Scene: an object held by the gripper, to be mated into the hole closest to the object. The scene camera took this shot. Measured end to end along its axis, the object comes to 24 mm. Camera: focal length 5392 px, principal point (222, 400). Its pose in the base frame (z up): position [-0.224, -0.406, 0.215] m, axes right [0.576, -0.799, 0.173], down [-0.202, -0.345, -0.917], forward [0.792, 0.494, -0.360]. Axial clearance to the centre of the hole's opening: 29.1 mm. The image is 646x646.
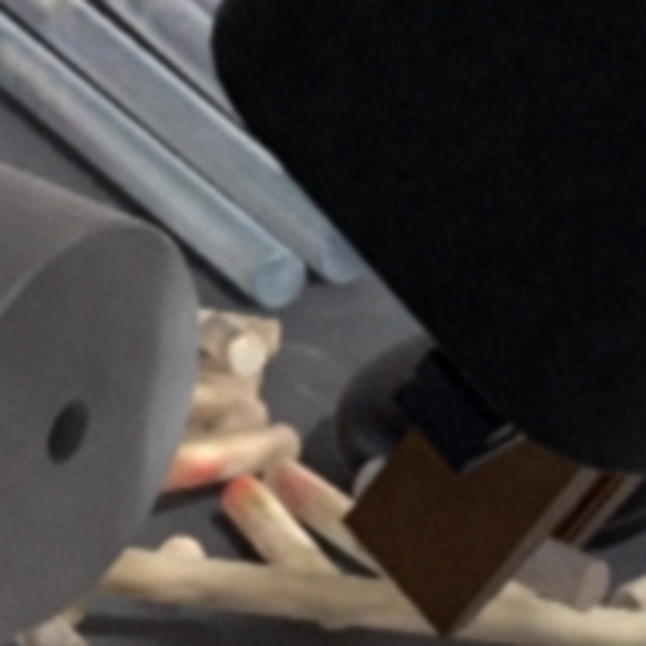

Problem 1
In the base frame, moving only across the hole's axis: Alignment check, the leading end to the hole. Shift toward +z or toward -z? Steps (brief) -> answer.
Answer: Move toward the bottom of the picture ≈ 6.5 mm, along [-0.42, 0.00, -0.91]
Move away from the viewer ≈ -0.1 mm, along [0.91, 0.00, -0.42]
z: 6.5 × -0.91 + -0.1 × -0.42 = -5.9 mm
Final answer: -z

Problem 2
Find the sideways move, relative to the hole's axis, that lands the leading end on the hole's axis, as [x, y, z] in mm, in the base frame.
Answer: [-2.8, 0.0, -5.8]

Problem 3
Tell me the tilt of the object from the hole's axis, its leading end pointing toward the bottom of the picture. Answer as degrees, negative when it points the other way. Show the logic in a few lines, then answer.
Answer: Leading end at (368, 481)
20 mm back along its center line: (559, 572)
If it were straight, that would be at (564, 566)
The difference has a component of 7.1 px toward the bottom of the picture
At about 12.04 px/mm, that's 7.1 / 12.04 = 0.6 mm
Its tail end leans asin(0.6 / 20) = 2° that way, so its leading end points toward the top of the picture
Final answer: -2

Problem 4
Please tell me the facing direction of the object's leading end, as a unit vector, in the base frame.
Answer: [0.02, 1.00, 0.02]

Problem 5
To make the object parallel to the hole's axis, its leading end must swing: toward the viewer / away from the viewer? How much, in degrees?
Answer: Toward, 1°

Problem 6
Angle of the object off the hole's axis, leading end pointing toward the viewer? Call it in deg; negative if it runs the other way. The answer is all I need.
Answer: -1

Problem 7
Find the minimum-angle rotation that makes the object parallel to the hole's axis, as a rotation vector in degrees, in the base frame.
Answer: [-1, 0, 1]

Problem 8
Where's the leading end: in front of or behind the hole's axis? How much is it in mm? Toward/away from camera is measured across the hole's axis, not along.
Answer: Behind, 0.1 mm

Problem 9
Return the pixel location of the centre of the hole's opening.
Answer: (68, 432)

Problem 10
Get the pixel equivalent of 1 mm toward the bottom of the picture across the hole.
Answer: 11.4

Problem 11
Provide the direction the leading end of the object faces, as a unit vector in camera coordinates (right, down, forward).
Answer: [-0.78, -0.37, 0.50]

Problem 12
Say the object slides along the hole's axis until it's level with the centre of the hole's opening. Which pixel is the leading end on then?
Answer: (98, 364)
